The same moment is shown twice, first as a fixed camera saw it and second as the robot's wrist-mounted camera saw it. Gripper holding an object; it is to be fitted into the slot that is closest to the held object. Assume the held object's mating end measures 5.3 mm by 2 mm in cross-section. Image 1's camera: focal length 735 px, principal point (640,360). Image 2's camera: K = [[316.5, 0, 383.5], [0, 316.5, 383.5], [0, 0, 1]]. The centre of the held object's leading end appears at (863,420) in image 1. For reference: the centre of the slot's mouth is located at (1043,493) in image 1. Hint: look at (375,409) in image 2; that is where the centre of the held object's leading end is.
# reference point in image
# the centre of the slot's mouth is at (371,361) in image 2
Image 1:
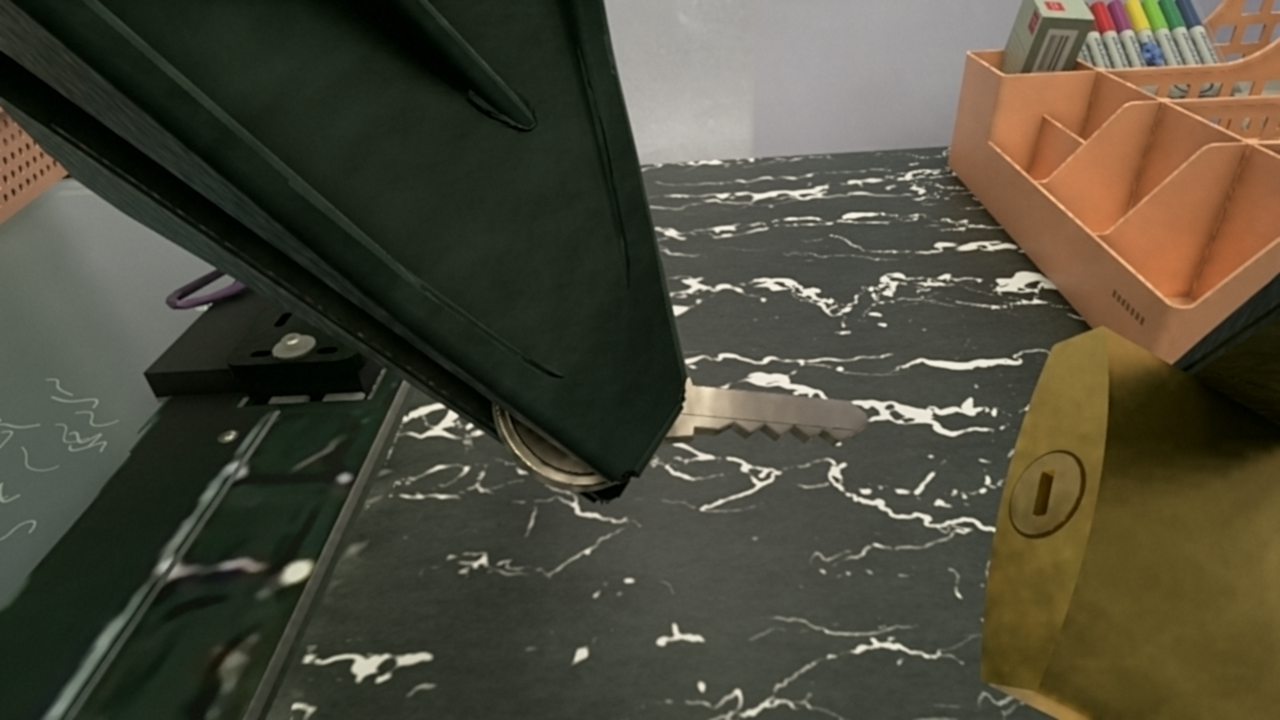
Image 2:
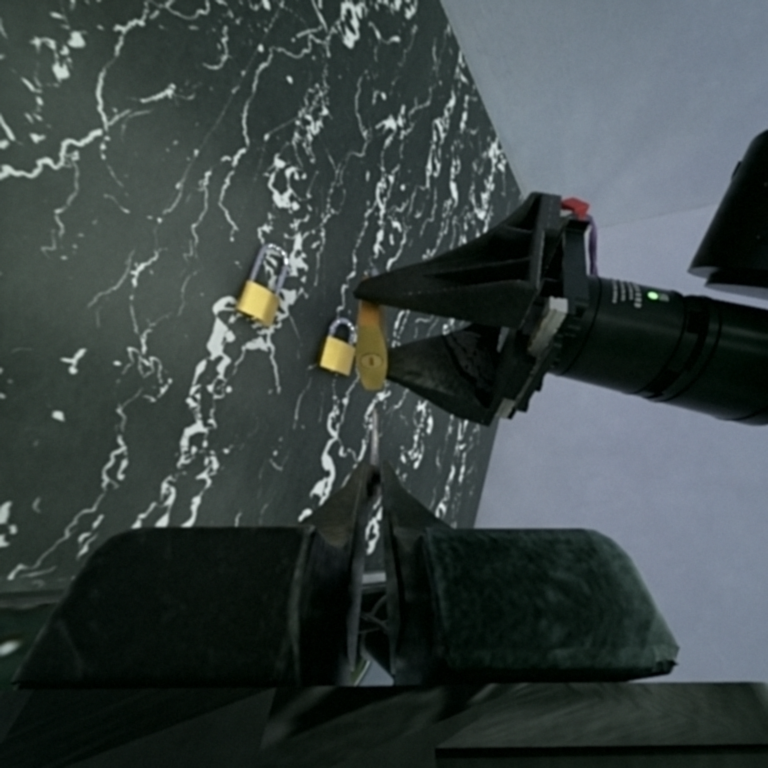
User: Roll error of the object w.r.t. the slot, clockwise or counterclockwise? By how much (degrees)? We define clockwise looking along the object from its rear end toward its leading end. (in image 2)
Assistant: counterclockwise, 12°
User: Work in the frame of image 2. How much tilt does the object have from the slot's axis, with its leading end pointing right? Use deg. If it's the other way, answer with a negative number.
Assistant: -1
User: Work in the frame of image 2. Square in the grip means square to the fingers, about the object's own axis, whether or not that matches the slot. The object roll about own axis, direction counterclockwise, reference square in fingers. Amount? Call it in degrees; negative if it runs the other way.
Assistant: 15
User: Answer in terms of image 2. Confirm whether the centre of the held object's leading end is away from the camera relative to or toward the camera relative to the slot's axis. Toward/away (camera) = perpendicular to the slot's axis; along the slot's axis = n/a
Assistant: away
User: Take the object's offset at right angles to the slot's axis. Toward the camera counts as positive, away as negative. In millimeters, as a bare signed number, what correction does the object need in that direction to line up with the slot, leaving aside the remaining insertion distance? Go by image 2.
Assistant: 3.4
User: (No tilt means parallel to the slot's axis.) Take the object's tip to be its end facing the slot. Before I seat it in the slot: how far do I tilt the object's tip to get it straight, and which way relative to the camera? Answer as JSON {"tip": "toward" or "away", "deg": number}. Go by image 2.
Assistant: {"tip": "away", "deg": 22}
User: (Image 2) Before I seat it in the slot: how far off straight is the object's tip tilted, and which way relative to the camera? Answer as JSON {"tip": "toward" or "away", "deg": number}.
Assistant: {"tip": "toward", "deg": 22}
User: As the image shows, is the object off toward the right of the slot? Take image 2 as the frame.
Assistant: Yes
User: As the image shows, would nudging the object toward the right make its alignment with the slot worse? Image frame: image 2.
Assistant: Yes
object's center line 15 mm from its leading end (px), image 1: (741,409)
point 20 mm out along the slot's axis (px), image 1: (906,422)
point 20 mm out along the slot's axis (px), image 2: (370,393)
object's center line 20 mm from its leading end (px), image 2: (374,452)
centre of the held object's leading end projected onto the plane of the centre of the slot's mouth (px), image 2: (376,366)
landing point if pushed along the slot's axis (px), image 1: (1054,518)
